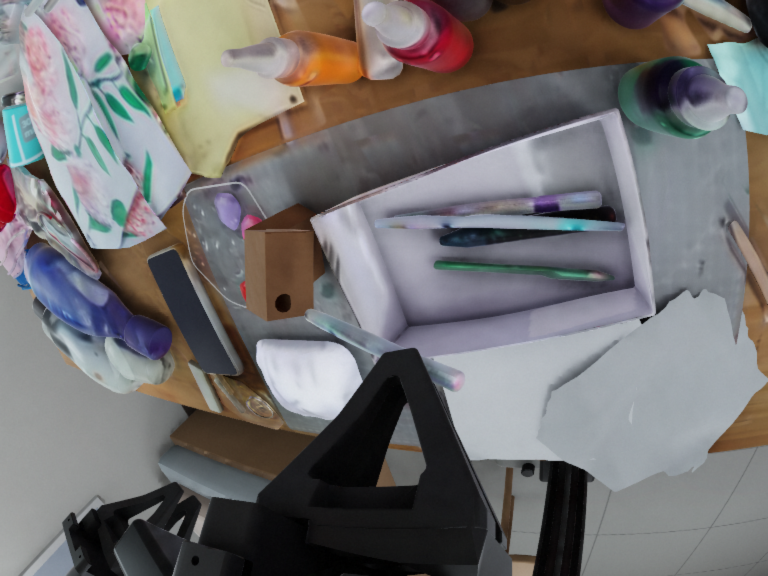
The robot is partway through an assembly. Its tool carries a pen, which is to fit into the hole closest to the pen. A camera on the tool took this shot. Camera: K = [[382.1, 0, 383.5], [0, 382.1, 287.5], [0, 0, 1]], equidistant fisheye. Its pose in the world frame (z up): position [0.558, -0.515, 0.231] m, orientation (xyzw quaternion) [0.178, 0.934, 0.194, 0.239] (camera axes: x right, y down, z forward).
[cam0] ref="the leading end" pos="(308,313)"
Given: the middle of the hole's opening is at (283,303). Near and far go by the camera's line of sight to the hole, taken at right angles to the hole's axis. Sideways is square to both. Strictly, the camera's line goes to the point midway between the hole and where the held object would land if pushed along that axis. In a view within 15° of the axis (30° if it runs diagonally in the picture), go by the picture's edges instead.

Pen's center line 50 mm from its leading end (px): (370,343)
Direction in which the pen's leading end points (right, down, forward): [-0.69, -0.21, 0.69]
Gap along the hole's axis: 24.7 mm
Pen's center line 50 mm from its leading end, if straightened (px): (364,339)
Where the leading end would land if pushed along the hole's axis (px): (288,304)
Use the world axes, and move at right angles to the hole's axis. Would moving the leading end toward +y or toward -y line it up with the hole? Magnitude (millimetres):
-y, 2.3 mm
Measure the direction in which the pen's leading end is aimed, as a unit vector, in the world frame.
[0.88, -0.28, -0.39]
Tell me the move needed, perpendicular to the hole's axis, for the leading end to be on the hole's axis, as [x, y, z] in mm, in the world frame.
[0.5, -2.3, 2.1]
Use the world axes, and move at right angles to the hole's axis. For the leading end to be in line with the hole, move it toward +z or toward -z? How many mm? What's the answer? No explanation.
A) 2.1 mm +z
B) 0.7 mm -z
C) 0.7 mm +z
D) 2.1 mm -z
A
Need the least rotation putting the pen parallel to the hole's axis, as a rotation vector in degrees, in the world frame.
[3, 3, 4]
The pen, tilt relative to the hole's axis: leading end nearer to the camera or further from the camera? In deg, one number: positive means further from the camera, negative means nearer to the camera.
-5
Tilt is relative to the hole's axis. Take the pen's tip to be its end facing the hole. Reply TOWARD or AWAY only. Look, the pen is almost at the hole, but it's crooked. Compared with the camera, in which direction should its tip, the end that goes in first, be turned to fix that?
AWAY
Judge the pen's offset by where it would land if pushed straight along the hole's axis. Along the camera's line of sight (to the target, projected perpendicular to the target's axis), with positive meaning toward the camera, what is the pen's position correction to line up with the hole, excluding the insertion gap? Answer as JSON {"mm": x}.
{"mm": 3.1}
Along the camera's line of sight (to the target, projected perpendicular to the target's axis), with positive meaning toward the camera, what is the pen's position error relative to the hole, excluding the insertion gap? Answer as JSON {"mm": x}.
{"mm": -3.1}
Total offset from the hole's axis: 3.1 mm
